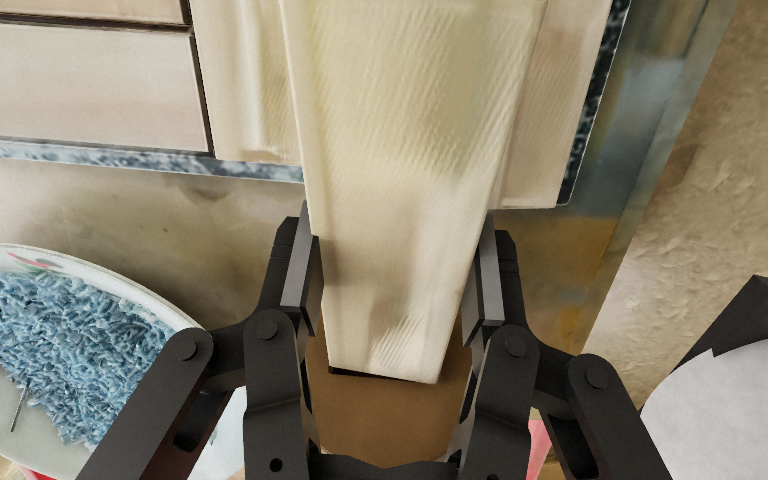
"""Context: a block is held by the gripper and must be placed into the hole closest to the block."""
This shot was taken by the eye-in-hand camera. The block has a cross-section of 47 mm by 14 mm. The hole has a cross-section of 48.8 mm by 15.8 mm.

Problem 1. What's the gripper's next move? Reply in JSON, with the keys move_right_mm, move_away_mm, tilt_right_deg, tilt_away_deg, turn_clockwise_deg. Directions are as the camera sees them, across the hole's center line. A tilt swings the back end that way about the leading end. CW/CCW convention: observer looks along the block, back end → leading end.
{"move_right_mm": 0.5, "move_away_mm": -0.3, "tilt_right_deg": 0, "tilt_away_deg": 0, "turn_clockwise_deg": -5}
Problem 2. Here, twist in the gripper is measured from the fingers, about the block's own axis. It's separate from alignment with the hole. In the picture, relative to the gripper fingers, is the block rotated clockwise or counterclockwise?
It's rotated clockwise.
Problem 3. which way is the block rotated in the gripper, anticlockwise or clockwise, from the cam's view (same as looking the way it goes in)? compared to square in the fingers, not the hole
clockwise
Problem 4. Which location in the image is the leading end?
(384,360)
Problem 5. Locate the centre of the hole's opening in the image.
(385,361)
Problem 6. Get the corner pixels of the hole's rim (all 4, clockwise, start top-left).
(333,340), (441,350), (441,384), (327,373)
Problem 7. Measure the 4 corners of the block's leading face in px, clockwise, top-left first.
(336,338), (439,355), (436,385), (328,366)
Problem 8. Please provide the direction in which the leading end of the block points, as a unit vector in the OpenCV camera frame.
[-0.03, 0.69, 0.73]
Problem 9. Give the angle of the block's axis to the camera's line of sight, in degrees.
27
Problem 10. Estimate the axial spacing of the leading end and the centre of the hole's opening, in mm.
0.2
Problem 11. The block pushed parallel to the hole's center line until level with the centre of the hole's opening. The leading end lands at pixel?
(384,361)
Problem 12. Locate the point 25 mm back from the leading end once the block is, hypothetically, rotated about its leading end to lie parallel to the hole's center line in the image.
(387,331)
